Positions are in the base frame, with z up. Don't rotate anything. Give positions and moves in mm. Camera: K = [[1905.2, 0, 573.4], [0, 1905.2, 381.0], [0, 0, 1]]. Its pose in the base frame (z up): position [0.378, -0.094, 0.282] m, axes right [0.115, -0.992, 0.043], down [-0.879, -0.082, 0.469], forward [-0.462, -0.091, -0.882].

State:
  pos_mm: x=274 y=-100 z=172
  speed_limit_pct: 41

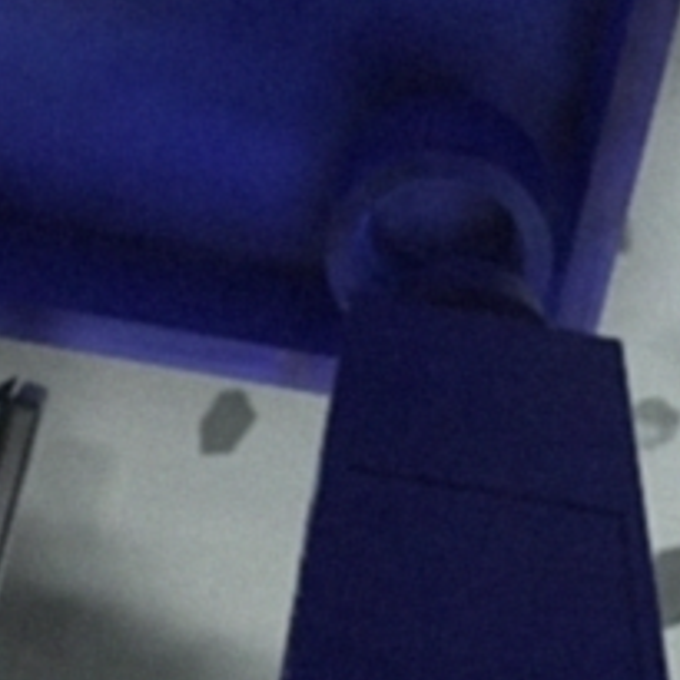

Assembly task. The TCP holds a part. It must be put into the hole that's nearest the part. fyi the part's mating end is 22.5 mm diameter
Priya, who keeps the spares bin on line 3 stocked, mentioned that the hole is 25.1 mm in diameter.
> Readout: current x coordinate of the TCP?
274 mm
